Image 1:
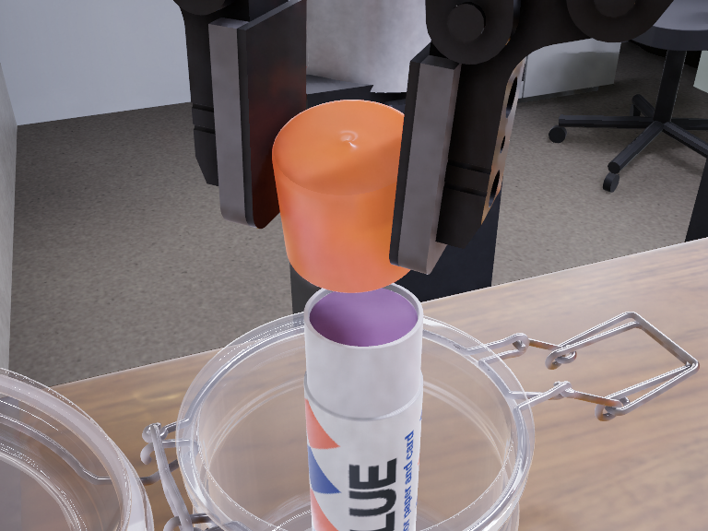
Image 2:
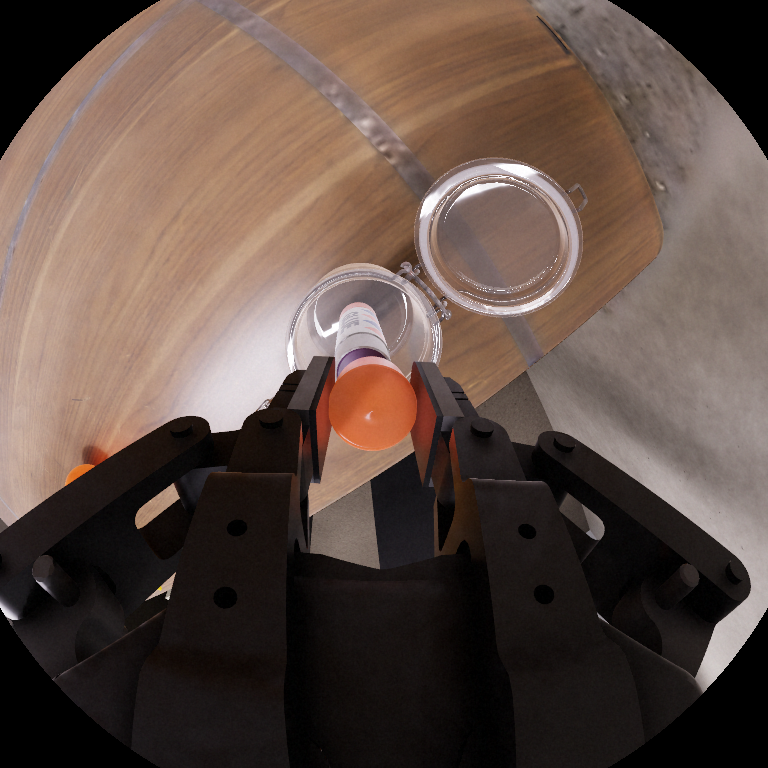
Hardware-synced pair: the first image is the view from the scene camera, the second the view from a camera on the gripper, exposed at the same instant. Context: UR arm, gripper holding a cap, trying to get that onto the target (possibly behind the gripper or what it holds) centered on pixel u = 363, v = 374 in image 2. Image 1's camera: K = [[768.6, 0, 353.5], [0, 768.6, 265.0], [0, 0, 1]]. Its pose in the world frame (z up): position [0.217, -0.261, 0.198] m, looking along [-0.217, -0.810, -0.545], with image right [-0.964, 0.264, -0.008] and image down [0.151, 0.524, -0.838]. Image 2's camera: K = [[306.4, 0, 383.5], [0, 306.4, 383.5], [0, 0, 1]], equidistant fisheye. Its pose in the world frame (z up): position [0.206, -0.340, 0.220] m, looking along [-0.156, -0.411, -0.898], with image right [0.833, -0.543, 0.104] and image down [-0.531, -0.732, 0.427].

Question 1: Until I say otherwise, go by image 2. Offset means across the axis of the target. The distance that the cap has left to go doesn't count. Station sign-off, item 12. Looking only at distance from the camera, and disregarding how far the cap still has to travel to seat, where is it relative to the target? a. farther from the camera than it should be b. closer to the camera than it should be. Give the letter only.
a
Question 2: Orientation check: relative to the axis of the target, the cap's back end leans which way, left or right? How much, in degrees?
1° left
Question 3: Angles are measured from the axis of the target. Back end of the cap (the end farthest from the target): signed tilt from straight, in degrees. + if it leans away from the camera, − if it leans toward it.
-15°
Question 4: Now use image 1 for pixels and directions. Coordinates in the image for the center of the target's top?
[363, 311]
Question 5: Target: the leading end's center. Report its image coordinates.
[354, 240]
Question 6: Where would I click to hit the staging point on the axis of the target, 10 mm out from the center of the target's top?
[363, 271]
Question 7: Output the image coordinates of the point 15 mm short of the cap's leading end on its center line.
[350, 184]
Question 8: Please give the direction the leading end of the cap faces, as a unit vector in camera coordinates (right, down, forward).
[0.05, 0.66, 0.75]
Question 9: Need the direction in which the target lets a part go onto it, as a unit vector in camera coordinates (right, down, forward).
[0.01, 0.84, 0.55]
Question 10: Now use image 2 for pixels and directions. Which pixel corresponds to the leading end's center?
[371, 392]
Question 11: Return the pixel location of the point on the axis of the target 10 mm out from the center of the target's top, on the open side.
[364, 384]
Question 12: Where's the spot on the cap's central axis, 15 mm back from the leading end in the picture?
[372, 402]
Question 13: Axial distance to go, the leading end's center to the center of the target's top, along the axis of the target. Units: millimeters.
16.6 mm
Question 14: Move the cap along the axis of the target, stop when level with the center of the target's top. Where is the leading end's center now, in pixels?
[368, 375]
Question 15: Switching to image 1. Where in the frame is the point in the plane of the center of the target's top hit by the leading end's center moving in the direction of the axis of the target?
[354, 308]
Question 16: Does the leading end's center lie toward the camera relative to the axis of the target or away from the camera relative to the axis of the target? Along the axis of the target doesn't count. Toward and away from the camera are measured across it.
Away
